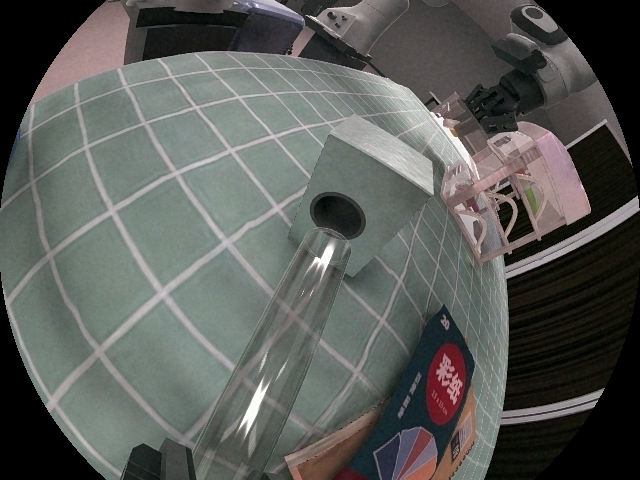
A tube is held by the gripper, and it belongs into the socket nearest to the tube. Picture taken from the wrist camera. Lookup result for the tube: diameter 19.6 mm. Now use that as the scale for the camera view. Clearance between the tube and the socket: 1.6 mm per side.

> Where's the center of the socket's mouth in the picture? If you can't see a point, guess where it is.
(336, 217)

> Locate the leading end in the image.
(327, 246)

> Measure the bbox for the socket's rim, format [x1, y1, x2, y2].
[313, 195, 361, 236]

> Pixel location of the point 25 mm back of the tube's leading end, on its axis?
(303, 300)

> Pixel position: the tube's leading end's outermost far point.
(320, 259)

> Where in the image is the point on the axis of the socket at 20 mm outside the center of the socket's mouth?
(319, 248)

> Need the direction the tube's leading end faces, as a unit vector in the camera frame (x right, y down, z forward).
[0.33, -0.69, 0.65]

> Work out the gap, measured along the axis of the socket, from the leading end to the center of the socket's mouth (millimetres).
18

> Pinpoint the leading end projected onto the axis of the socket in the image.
(320, 245)

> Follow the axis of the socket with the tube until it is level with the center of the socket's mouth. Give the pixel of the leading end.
(343, 217)

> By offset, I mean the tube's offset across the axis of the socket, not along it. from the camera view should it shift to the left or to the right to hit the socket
to the left

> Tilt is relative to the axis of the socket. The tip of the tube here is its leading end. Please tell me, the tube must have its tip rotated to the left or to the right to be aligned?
To the right.
